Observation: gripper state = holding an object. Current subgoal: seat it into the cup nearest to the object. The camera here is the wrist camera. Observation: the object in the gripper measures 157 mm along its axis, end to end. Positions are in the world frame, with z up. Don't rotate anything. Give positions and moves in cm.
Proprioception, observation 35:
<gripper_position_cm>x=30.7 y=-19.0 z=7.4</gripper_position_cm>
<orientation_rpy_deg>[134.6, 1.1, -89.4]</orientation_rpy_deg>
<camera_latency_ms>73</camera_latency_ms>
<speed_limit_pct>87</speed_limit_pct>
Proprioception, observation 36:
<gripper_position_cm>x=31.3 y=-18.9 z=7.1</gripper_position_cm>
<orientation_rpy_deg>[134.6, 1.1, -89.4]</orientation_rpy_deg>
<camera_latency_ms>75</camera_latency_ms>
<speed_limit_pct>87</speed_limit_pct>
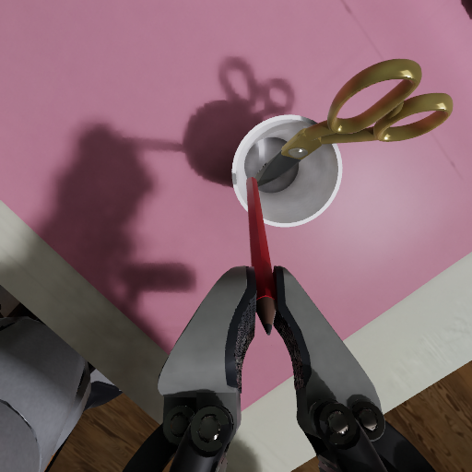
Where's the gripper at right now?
x=31.3 y=-18.9 z=7.1

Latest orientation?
[134.6, 1.1, -89.4]

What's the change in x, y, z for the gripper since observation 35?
x=0.6 y=0.1 z=-0.3
